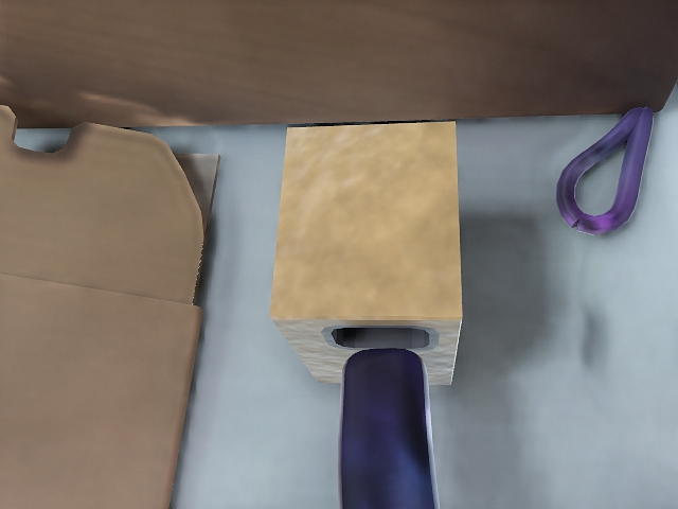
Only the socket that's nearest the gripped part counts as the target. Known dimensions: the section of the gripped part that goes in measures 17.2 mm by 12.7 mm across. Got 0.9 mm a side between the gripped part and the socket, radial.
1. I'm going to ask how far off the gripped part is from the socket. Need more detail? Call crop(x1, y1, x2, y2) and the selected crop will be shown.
crop(270, 279, 500, 509)
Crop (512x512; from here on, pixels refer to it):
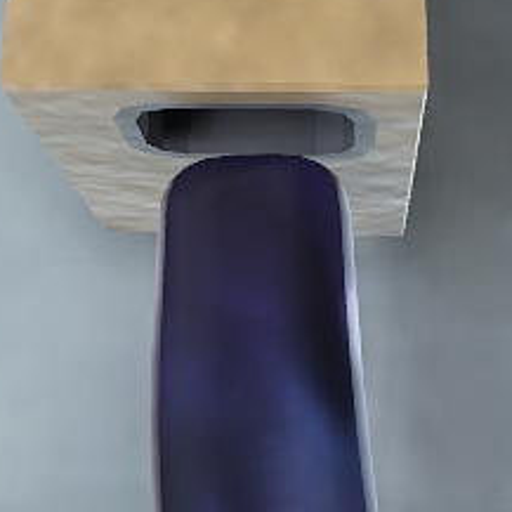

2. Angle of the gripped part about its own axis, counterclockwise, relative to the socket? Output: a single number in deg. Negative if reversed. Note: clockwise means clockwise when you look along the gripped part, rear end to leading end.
-1.1

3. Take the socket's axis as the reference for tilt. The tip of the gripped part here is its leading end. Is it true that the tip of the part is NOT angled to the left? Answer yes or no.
no

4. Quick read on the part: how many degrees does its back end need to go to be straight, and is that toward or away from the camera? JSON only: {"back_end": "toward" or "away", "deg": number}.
{"back_end": "away", "deg": 7.3}

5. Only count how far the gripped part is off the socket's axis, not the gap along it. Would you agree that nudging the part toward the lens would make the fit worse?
No

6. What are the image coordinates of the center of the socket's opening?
(246, 132)

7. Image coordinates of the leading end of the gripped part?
(252, 167)

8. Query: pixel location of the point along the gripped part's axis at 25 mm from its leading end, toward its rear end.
(264, 459)

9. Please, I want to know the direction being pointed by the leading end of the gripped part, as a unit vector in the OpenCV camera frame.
[0.00, -0.86, 0.52]

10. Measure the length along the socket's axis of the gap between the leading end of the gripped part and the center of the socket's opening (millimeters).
2.3 mm

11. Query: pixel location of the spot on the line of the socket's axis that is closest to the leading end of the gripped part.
(246, 157)

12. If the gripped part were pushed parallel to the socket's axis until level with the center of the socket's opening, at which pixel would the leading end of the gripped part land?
(252, 143)
